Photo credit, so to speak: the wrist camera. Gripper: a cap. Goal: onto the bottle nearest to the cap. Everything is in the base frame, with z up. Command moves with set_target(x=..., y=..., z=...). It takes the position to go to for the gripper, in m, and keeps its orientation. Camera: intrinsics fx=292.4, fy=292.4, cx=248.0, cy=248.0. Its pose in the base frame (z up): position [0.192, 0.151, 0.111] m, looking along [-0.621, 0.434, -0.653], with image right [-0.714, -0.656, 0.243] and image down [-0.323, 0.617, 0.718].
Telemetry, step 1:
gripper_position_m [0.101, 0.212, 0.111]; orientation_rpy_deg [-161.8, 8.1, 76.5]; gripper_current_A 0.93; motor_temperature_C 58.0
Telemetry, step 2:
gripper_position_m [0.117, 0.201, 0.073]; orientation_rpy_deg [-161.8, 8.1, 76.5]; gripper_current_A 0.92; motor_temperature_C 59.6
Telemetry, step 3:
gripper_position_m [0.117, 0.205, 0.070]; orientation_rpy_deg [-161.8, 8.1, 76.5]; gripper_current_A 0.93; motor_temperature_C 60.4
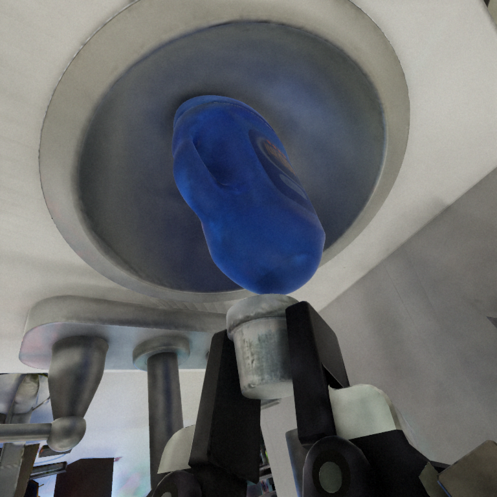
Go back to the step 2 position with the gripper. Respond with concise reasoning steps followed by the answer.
Now at [0.117, 0.205, 0.070]
Move by [0.000, -0.004, 0.003]
x: 0.117 + 0.000 = 0.117
y: 0.205 - 0.004 = 0.201
z: 0.070 + 0.003 = 0.073
=> set_target(x=0.117, y=0.201, z=0.073)

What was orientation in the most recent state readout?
[-161.8, 8.1, 76.5]

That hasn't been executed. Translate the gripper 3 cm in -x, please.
set_target(x=0.087, y=0.205, z=0.070)
